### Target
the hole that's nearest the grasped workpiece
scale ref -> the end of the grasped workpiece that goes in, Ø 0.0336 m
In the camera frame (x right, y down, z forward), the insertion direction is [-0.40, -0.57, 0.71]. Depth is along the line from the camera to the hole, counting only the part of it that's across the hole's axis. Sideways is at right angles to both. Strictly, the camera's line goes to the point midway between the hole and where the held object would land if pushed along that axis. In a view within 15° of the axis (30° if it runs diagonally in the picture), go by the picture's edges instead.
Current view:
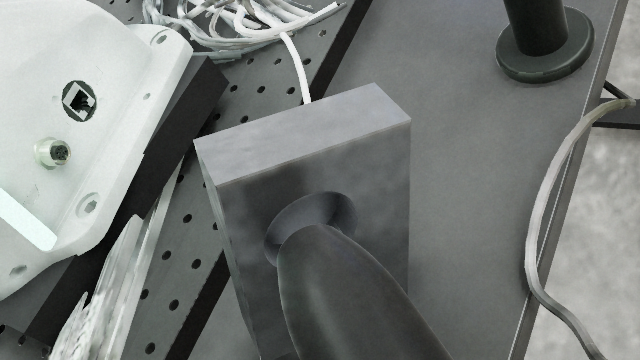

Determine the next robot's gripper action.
Swing the grasped workpiece's rear end 3.1° away from the camera, pivoting on its leading end. Shift the grasped workpiece 0.43 cm right and 0.52 cm away from the camera. Then push it straight in.
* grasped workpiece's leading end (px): (308, 249)
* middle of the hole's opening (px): (312, 233)
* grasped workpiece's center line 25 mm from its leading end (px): (335, 297)
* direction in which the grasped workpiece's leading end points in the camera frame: [-0.38, -0.55, 0.75]
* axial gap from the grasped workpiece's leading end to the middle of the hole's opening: 1.03 cm
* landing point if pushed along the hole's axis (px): (297, 231)
